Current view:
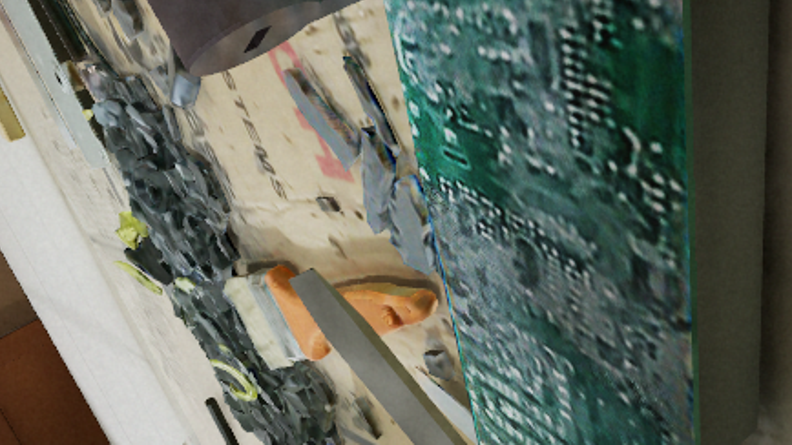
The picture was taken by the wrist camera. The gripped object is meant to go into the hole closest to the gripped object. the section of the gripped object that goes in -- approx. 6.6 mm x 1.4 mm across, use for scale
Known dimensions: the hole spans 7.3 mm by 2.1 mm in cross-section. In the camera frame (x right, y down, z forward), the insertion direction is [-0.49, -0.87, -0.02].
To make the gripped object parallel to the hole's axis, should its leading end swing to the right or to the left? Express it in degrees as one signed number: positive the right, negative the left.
9

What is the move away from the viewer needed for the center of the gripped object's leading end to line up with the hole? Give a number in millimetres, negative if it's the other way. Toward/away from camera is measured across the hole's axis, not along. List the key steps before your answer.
Leading end at [300, 273], hole at [256, 39]
Gap along the axis ≈ 26.6 mm
Pushed straight in, it lands at [181, 65]
Its miss has a component of 12.3 px toward the viewer
Scale that way ≈ 2.09 px/mm
Offset = 12.3 / 2.09 = 5.9 mm
Answer: 5.9

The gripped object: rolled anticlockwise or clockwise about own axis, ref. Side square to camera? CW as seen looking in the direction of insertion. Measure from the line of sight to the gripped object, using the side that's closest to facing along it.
Clockwise

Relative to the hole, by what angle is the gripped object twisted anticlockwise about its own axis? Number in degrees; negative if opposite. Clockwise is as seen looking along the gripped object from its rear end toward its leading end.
-16

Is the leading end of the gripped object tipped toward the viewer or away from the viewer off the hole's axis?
Toward
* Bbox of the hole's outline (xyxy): [242, 25, 271, 53]
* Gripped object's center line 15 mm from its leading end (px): [382, 374]
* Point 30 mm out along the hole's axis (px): [381, 259]
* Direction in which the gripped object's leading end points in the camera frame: [-0.60, -0.78, -0.17]
